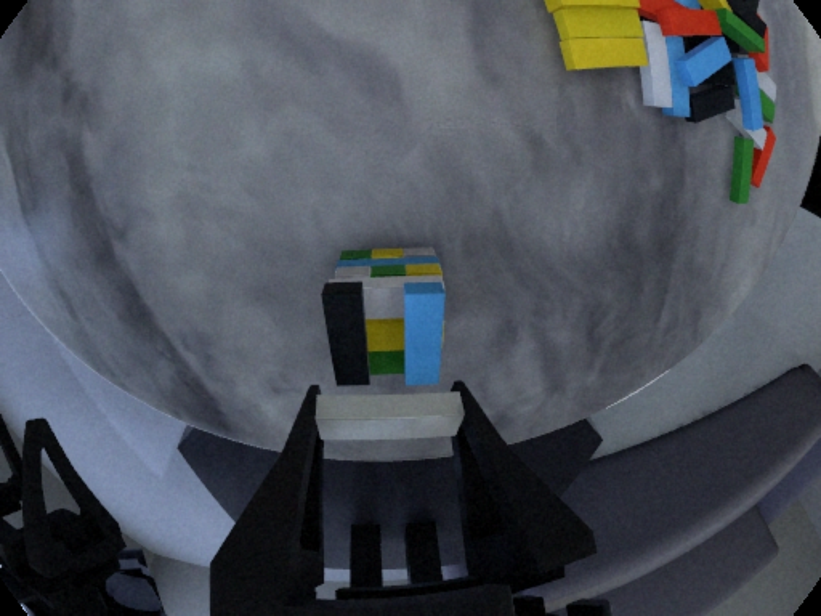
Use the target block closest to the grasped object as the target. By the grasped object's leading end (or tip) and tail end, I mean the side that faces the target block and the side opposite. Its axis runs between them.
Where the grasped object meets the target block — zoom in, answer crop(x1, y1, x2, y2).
crop(290, 260, 490, 460)
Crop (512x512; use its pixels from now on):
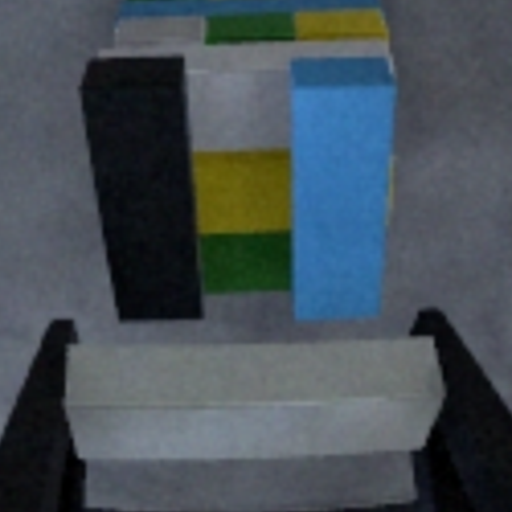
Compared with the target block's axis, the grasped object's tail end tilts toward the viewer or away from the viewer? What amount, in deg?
away, 10°
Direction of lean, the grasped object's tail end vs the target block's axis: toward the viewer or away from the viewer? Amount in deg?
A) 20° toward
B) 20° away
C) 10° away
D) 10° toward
C
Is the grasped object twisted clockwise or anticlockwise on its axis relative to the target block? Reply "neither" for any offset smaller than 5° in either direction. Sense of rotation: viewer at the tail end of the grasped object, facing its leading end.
neither
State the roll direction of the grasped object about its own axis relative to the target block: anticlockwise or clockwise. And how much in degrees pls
clockwise, 4°
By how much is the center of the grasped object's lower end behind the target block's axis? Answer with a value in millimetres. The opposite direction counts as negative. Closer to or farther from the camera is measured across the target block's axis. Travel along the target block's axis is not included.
-0.3
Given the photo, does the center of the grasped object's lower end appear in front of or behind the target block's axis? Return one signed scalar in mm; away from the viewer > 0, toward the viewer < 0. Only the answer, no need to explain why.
-0.3
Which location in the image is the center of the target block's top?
(243, 199)
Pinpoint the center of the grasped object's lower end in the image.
(251, 372)
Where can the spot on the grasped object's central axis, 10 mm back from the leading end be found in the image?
(255, 433)
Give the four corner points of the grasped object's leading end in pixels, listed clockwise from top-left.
(67, 342), (433, 334), (412, 392), (81, 401)
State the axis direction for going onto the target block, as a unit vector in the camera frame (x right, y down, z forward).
[-0.08, -0.53, 0.85]
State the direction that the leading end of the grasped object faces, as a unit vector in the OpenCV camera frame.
[-0.10, -0.67, 0.74]
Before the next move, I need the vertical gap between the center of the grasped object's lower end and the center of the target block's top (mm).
42.3 mm
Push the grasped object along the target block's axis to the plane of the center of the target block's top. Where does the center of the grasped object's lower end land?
(245, 198)
